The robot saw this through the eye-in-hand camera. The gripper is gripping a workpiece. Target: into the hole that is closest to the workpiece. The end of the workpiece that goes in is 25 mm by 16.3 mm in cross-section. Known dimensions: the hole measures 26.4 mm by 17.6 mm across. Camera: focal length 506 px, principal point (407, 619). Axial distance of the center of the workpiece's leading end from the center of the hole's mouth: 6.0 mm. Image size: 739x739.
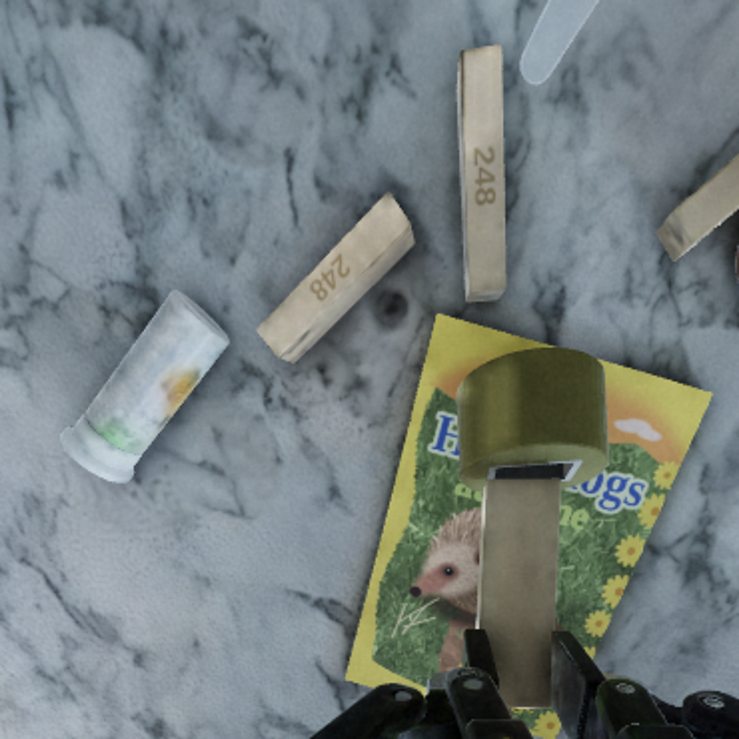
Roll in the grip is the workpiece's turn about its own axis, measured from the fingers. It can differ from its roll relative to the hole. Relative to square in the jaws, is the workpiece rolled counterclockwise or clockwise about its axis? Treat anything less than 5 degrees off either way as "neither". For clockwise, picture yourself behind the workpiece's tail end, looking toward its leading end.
neither
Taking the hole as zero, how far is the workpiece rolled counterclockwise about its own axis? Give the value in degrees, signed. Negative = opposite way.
-3
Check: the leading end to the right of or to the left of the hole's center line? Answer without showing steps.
Left
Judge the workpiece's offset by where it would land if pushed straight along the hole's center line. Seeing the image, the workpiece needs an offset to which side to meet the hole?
The right
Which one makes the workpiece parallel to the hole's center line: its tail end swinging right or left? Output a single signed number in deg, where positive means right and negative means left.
3
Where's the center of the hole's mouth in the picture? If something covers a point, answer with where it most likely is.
(531, 473)
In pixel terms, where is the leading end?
(520, 485)
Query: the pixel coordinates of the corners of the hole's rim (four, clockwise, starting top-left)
(496, 467), (574, 462), (564, 479), (493, 483)
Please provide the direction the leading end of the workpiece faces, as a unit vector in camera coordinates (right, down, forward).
[0.03, -1.00, 0.05]
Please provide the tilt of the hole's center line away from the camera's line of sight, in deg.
71 degrees
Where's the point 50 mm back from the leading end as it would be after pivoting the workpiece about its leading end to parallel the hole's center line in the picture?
(526, 628)
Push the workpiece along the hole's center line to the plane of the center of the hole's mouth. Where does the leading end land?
(519, 468)
